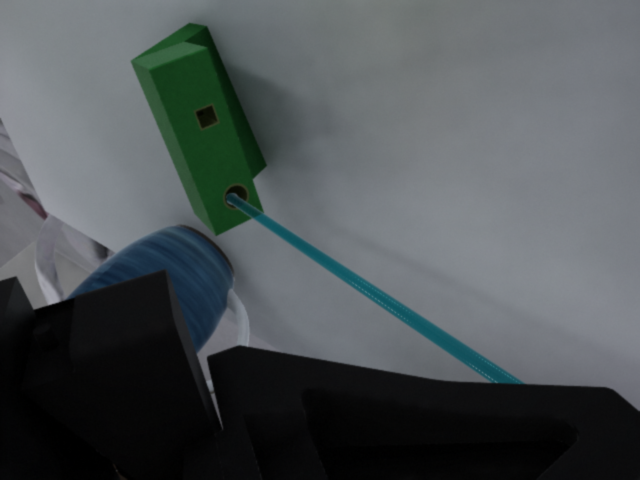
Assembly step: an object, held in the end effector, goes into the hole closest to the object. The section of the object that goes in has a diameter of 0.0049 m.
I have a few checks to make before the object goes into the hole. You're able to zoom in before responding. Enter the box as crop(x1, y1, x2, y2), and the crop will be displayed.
crop(180, 160, 280, 260)
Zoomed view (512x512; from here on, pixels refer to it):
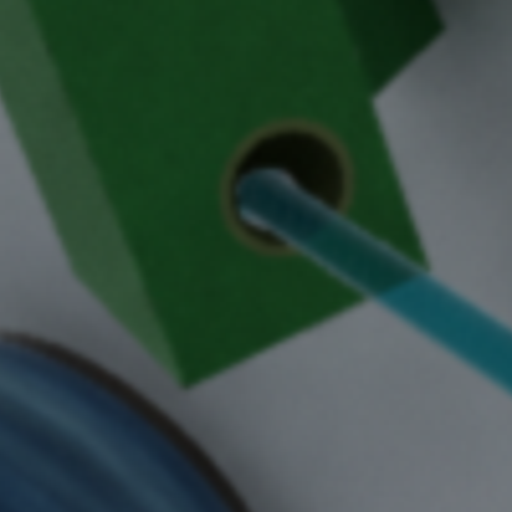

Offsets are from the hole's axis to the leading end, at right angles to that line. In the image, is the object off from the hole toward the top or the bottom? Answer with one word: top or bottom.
top

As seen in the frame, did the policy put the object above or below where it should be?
Above

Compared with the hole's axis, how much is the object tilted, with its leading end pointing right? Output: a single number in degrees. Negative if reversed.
-3
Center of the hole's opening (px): (287, 188)
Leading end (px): (254, 189)
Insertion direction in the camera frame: [-0.49, -0.36, 0.80]
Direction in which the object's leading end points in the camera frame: [-0.54, -0.33, 0.77]
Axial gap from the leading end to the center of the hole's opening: 1 mm
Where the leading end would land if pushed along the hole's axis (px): (251, 186)
